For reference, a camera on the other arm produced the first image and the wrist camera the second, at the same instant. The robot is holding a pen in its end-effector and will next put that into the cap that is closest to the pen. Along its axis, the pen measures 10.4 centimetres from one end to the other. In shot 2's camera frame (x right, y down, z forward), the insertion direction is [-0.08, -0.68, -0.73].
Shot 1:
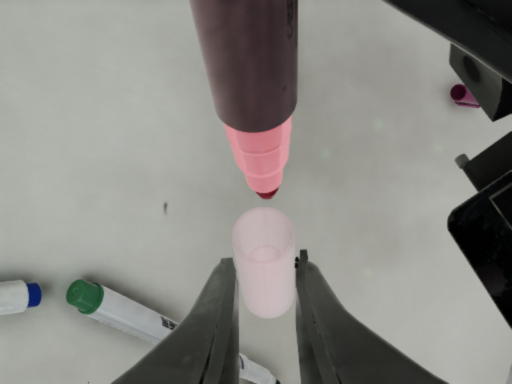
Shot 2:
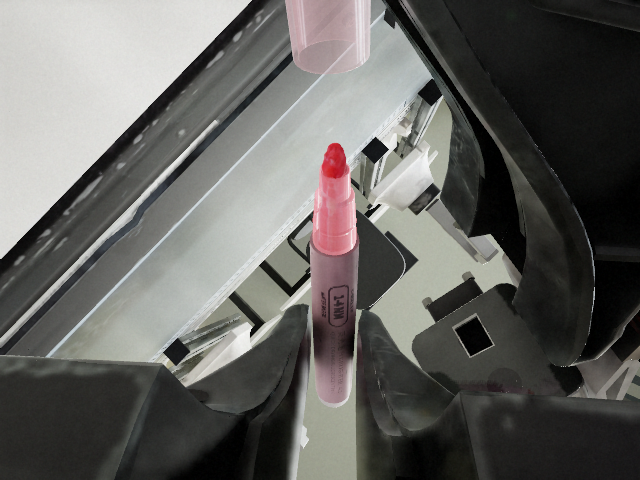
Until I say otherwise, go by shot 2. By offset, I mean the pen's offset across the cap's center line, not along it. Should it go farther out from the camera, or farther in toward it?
Farther out from the camera, 1.5 mm.
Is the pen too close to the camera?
Yes.
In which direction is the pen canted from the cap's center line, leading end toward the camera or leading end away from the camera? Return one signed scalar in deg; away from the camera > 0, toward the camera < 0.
-1
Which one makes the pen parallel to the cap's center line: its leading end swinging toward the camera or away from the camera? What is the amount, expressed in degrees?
away, 1°
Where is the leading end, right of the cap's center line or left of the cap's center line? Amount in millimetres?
left, 0.2 mm
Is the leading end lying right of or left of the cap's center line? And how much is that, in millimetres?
left, 0.2 mm
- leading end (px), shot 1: (268, 195)
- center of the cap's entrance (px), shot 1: (263, 235)
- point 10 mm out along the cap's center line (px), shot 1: (261, 214)
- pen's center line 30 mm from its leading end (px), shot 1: (255, 81)
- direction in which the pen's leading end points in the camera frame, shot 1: [0.07, 0.49, 0.87]
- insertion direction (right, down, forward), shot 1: [0.05, 0.45, 0.89]
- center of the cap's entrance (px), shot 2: (331, 55)
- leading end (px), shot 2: (335, 144)
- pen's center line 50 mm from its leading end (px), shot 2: (334, 301)
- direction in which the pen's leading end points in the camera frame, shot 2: [-0.02, -0.68, -0.74]
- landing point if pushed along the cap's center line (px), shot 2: (330, 60)
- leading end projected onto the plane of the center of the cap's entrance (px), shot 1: (270, 232)
